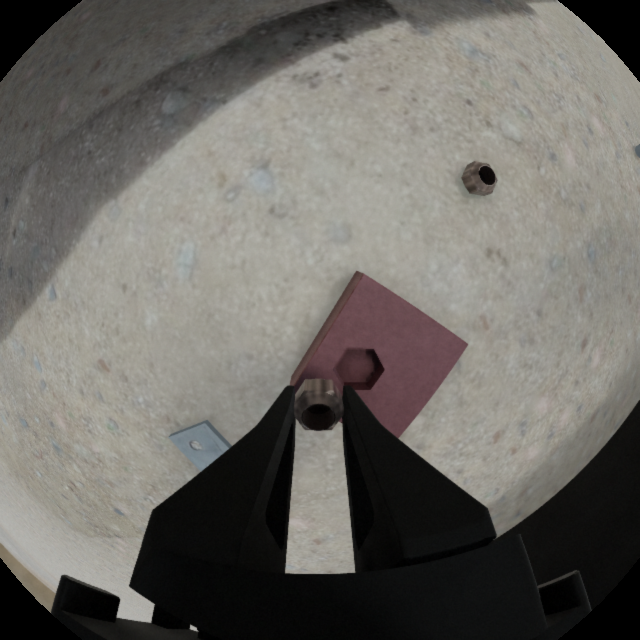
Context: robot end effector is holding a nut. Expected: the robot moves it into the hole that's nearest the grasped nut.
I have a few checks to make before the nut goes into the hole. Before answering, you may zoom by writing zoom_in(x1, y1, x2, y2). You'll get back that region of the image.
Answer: zoom_in(220, 260, 450, 490)
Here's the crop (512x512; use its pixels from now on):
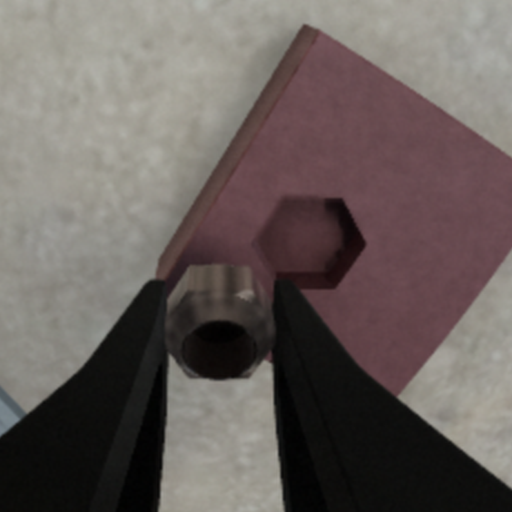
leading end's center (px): (218, 306)
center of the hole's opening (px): (309, 244)
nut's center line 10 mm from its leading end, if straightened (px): (218, 333)
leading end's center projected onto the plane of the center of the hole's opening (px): (219, 255)
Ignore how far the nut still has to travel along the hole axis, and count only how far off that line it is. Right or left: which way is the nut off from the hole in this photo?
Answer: It's off to the left.
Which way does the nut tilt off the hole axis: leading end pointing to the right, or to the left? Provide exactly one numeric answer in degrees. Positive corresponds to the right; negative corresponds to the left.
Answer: -0.1
